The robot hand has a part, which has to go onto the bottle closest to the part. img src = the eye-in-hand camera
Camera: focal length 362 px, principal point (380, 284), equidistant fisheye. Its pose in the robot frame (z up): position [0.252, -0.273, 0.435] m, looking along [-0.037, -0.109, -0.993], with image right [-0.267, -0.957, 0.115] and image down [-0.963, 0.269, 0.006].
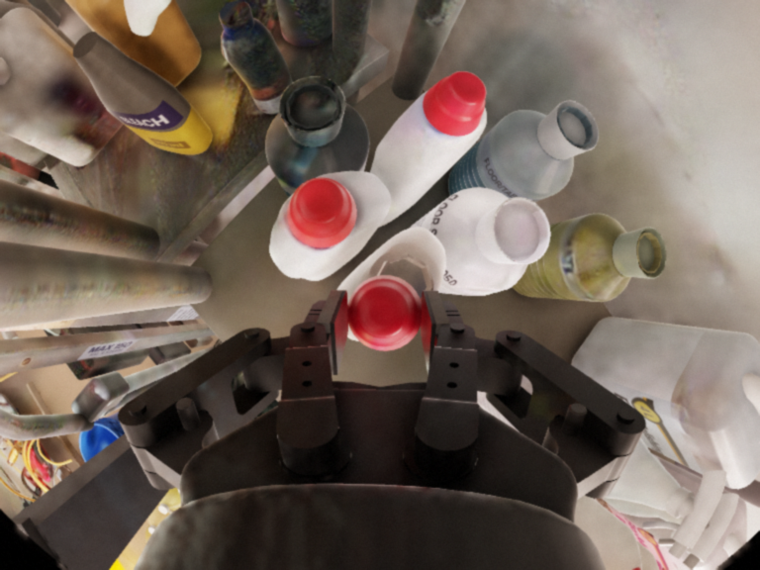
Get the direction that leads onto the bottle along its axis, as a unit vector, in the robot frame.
[0.00, 0.00, -1.00]
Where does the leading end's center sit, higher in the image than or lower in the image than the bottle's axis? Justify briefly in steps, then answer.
Leading end at (384, 312), bottle at (406, 284)
Gap along the axis ≈ 3.7 mm
Pushed straight on, it lands at (383, 312)
Its miss has a component of 27.8 px toward the bottom of the picture
Scale that way ≈ 2.11 px/mm
Offset = 27.8 / 2.11 = 13.2 mm
Final answer: lower
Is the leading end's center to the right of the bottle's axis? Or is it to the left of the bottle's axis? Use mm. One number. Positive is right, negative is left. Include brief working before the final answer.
Leading end at (384, 312), bottle at (406, 284)
Gap along the axis ≈ 3.7 mm
Pushed straight on, it lands at (383, 312)
Its miss has a component of 22.3 px left
Scale that way ≈ 2.08 px/mm
Offset = 22.3 / 2.08 = 10.7 mm
Final answer: -10.7
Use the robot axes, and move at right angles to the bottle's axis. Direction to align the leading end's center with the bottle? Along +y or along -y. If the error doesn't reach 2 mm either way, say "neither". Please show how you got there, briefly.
Move right ≈ 10.7 mm, along [-0.27, -0.96, 0.00]
Move toward the bottom of the picture ≈ -13.2 mm, along [-0.96, 0.27, 0.00]
y: 10.7 × -0.96 + -13.2 × 0.27 = -13.8 mm
Final answer: -y
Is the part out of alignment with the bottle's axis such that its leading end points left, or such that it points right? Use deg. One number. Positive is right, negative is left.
9
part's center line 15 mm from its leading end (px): (383, 312)
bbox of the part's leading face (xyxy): [347, 275, 422, 350]
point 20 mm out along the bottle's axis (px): (414, 284)
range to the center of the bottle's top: 17.2 cm
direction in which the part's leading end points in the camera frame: [0.05, 0.09, 1.00]
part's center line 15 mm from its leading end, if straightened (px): (389, 315)
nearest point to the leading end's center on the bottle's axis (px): (407, 284)
